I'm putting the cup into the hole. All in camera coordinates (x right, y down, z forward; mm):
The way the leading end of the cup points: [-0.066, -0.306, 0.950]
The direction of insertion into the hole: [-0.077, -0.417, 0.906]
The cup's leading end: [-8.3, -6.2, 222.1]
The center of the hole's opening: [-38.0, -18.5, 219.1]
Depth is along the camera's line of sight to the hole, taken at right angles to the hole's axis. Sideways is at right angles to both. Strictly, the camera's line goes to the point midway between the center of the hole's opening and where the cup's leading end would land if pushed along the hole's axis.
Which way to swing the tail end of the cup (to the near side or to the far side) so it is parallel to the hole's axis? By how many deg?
7° to the far side
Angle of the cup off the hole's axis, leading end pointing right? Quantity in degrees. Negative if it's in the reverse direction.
1
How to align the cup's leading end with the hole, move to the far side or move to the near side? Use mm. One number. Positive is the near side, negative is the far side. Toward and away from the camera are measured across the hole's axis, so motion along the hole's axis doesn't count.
10
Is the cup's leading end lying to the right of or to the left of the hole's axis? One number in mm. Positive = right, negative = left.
30
